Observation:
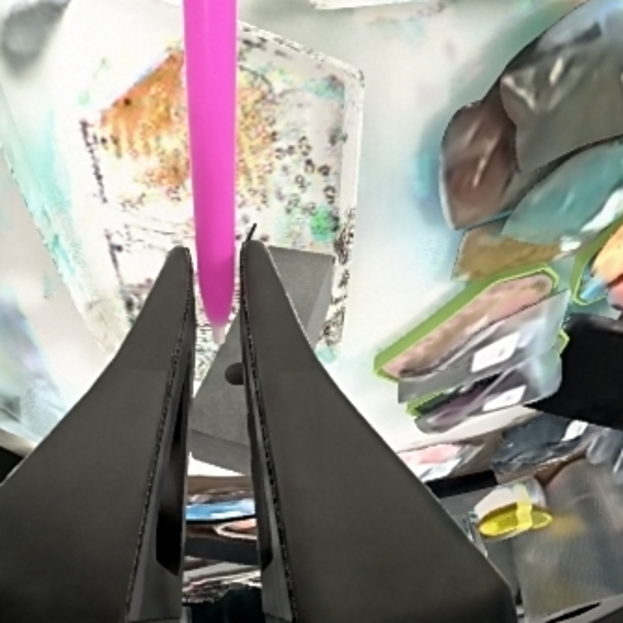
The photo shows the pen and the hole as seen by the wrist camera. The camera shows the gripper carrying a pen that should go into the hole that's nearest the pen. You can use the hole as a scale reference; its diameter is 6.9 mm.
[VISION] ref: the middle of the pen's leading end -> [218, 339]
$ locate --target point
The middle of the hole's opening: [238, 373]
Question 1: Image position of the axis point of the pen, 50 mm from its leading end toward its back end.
[213, 178]
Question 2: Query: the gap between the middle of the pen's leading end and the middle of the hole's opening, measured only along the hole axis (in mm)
13 mm
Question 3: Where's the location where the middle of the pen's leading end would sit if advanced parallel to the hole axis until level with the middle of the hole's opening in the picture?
[225, 369]
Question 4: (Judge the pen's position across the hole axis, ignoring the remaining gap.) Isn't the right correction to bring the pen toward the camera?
Yes
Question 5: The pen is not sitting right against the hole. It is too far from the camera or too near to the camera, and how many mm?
Too far from the camera, by 2 mm.
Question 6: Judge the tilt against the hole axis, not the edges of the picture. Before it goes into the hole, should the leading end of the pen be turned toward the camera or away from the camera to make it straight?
toward
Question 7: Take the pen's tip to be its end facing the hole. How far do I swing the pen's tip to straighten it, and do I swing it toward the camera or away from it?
6.9°, toward the camera
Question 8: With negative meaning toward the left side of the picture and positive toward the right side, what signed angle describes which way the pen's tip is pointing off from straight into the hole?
-5.4°
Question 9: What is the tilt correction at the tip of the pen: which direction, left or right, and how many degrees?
Right, 5.4°
